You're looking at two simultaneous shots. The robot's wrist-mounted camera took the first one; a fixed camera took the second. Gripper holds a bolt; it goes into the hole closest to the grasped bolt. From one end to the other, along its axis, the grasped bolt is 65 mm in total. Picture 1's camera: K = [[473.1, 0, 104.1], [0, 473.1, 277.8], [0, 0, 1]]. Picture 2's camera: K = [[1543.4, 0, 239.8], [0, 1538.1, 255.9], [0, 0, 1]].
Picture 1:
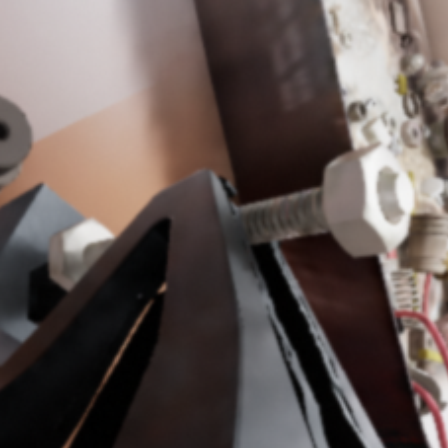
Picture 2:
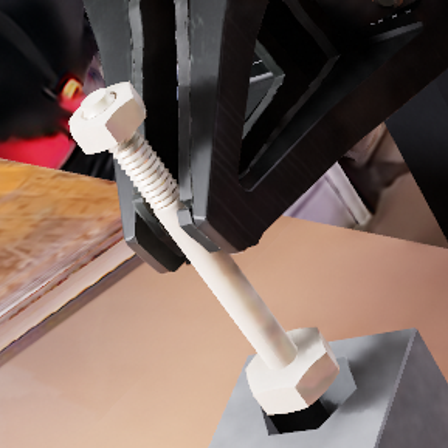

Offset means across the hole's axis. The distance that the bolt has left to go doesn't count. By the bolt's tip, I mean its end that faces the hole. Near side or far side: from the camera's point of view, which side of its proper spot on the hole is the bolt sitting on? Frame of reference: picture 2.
Near side
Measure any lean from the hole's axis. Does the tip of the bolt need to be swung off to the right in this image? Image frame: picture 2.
No.
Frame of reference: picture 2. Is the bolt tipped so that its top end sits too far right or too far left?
left
